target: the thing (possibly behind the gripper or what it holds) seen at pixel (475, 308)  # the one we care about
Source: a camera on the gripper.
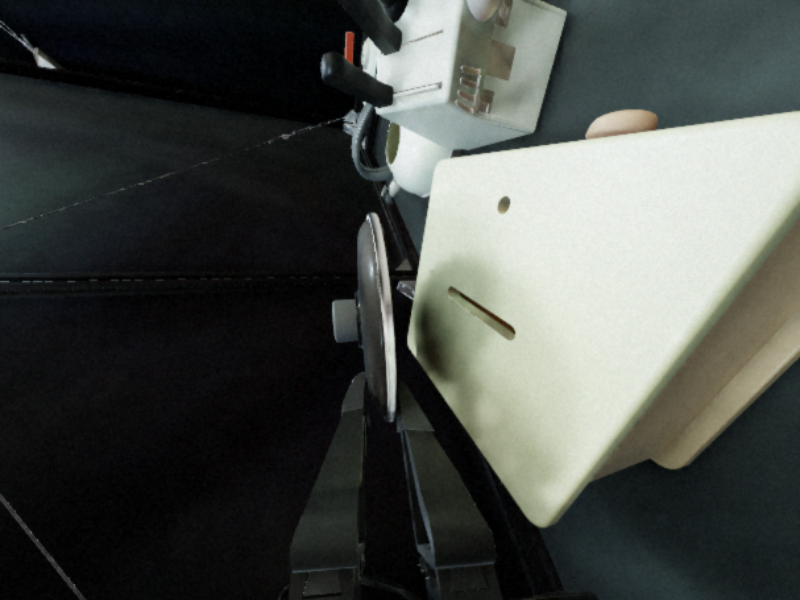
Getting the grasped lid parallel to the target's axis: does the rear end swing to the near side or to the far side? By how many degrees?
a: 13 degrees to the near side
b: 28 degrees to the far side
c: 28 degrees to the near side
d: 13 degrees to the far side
a
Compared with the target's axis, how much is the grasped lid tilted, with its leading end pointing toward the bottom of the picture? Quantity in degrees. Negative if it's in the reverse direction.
-1
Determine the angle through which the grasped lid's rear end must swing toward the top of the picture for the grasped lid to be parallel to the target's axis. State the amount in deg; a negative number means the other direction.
+1
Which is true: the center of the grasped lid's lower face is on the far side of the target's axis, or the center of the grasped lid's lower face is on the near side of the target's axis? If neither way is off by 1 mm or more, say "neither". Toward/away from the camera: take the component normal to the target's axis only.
far side
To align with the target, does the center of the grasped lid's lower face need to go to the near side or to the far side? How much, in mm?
32.1 mm to the near side
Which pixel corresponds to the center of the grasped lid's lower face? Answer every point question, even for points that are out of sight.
(383, 317)
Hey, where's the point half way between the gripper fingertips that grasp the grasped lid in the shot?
(382, 389)
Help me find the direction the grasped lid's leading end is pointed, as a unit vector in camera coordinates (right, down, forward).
[0.99, -0.08, 0.07]
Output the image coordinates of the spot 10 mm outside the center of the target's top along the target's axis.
(459, 309)
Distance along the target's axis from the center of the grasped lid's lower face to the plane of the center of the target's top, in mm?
43.3 mm
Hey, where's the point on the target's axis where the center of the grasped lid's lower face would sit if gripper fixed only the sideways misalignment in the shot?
(403, 313)
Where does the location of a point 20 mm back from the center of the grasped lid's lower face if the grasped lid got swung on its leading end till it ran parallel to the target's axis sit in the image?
(352, 319)
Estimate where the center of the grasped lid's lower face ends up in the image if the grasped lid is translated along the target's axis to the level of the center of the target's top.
(443, 312)
